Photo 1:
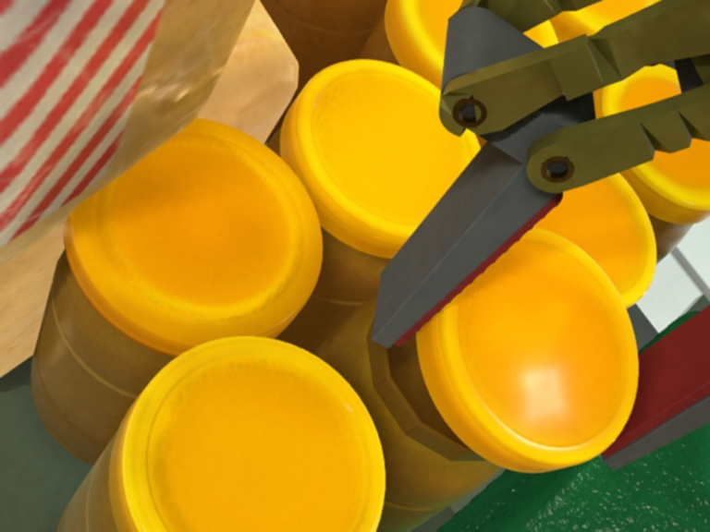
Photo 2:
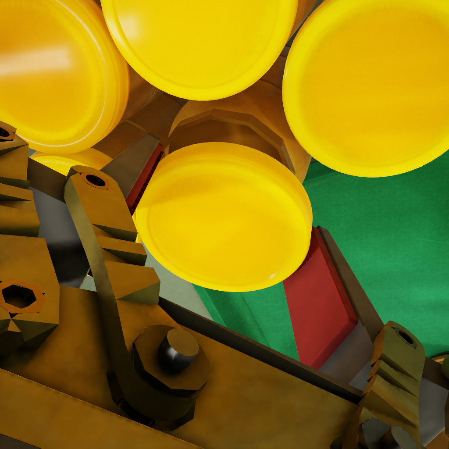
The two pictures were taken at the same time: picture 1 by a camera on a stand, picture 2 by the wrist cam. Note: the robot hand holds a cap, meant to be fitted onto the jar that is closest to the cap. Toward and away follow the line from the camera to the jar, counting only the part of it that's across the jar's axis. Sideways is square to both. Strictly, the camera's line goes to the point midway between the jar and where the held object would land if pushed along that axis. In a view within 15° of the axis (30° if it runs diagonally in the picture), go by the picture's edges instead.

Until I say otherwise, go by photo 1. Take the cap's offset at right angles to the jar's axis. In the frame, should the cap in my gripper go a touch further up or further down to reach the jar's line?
up
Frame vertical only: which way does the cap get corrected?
Toward the top
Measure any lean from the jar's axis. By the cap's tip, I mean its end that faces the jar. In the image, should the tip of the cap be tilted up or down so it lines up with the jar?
down
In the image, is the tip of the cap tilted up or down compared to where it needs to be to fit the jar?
up
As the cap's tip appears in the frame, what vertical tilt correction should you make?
Tip tilted down
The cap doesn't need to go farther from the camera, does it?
No, it doesn't.
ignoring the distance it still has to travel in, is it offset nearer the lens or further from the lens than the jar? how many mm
further from the lens, 2.3 mm
